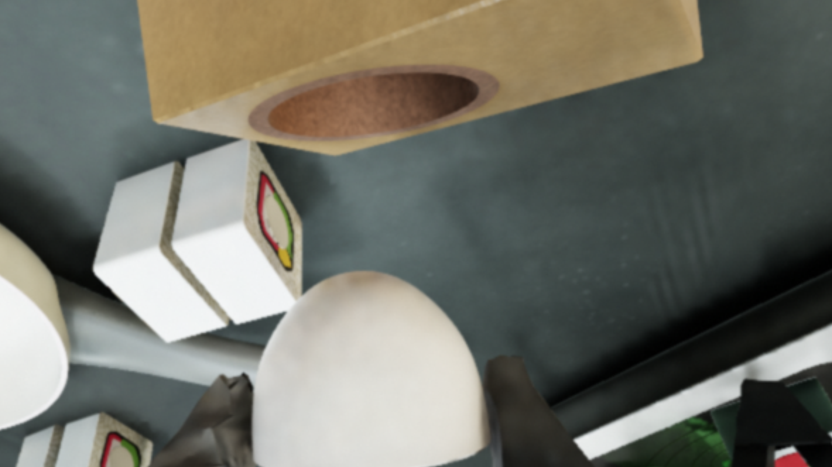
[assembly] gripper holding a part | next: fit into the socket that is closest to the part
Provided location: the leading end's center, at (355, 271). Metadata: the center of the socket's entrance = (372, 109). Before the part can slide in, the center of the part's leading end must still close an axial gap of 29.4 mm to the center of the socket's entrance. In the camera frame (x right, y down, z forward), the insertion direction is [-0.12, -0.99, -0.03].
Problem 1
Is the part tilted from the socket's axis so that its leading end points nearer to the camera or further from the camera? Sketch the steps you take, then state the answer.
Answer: Leading end at (355, 271)
30 mm back along its center line: (371, 449)
If it were straight, that would be at (377, 447)
The difference has a component of 2.4 px nearer to the camera
At about 1.47 px/mm, that's 2.4 / 1.47 = 1.6 mm
Its tail end leans asin(1.6 / 30) = 3° that way, so its leading end points further from the camera
Answer: further

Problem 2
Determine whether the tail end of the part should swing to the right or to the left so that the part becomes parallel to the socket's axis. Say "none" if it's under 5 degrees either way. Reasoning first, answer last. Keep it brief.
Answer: Leading end at (355, 271)
30 mm back along its center line: (371, 449)
If it were straight, that would be at (377, 447)
The difference has a component of 5.5 px to the left
At about 5.93 px/mm, that's 5.5 / 5.93 = 0.9 mm
Its tail end leans asin(0.9 / 30) = 2° that way, so its leading end points to the right
Answer: none

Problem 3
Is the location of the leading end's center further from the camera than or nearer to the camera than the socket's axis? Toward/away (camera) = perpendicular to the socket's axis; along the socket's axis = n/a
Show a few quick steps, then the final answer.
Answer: Leading end at (355, 271), socket at (372, 109)
Gap along the axis ≈ 29.4 mm
Pushed straight in, it lands at (334, 97)
Its miss has a component of 17.0 px nearer to the camera
Scale that way ≈ 1.58 px/mm
Offset = 17.0 / 1.58 = 10.8 mm
Answer: nearer

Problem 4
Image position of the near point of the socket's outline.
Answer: (372, 76)

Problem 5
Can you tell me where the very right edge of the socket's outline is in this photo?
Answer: (478, 95)

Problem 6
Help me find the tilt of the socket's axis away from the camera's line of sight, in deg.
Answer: 75 degrees

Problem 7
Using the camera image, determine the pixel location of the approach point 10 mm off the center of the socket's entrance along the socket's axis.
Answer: (379, 163)
